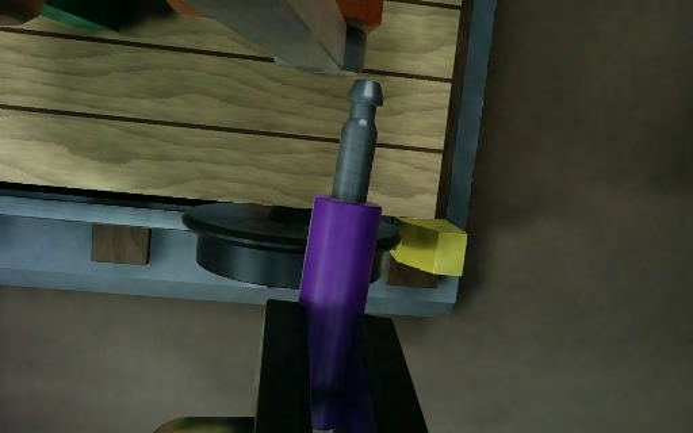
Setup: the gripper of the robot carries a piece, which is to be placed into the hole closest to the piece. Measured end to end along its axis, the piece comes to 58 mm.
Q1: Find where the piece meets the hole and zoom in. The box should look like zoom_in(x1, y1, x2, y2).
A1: zoom_in(230, 0, 500, 270)
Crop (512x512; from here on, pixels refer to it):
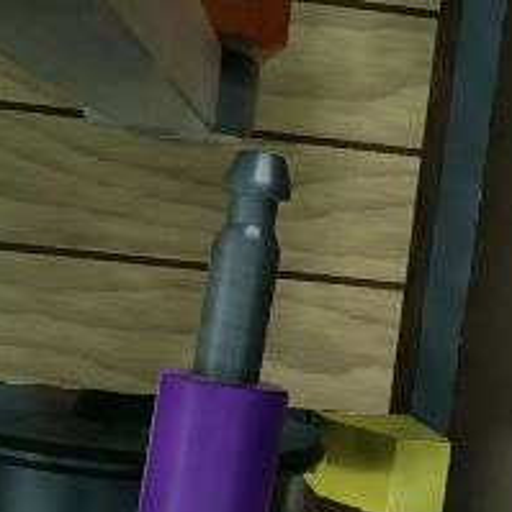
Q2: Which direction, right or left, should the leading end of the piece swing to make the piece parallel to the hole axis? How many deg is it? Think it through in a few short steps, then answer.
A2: Leading end at (262, 153)
30 mm back along its center line: (205, 492)
If it were straight, that would be at (225, 492)
The difference has a component of 19.9 px left
At about 11.24 px/mm, that's 19.9 / 11.24 = 1.8 mm
Its rear end leans asin(1.8 / 30) = 3° that way, so its leading end points right
Answer: left, 3°
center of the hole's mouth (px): (167, 131)
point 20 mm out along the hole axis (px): (145, 356)
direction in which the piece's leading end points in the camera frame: [0.16, -0.98, -0.11]
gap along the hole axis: 1.2 mm
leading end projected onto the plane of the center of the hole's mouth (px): (263, 140)
